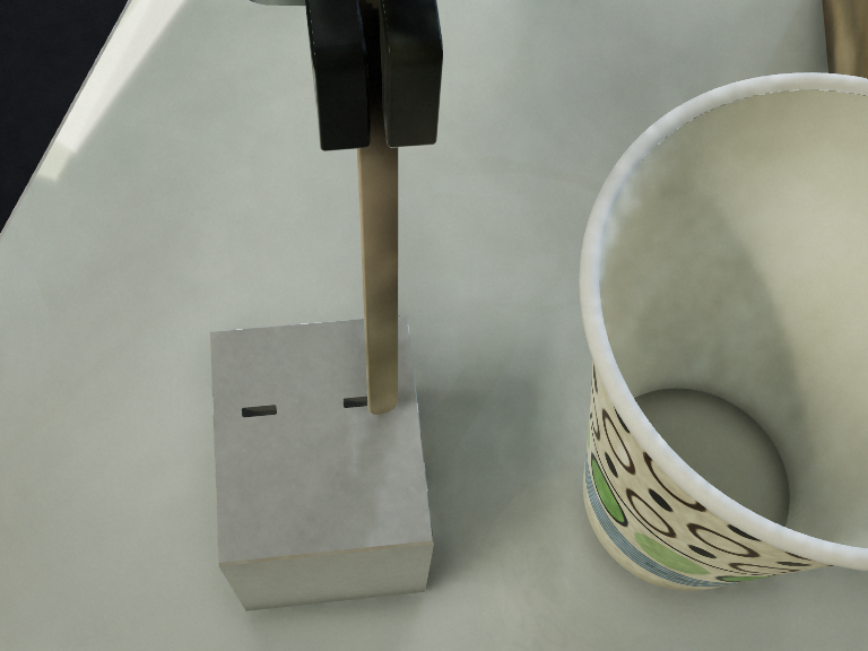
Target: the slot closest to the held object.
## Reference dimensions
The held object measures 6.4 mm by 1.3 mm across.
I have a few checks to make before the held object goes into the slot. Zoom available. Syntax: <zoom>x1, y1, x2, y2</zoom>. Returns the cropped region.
<zoom>320, 330, 440, 450</zoom>
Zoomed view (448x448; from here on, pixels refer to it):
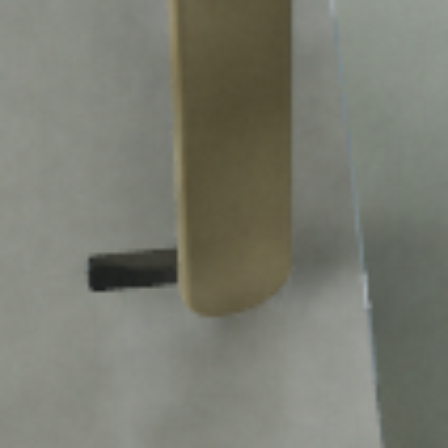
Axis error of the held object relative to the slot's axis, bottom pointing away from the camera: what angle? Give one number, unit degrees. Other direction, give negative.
-11
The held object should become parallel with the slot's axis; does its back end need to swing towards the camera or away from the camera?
Towards
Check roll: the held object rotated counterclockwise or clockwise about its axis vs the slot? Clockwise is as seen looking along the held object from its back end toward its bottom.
Counterclockwise
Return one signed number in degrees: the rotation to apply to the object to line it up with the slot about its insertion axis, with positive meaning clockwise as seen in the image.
14
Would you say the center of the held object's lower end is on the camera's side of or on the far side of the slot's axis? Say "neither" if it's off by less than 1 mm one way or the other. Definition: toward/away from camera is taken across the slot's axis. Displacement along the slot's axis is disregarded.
Camera's side
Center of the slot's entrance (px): (152, 268)
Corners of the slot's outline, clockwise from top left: (85, 256), (214, 244), (218, 280), (88, 292)
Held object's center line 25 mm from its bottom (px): (231, 54)
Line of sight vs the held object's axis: 31°
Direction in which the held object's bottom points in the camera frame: [-0.03, 0.57, 0.82]
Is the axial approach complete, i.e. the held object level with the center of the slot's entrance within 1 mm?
Yes
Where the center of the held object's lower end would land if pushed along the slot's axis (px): (236, 308)
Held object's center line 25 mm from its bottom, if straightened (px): (237, 136)
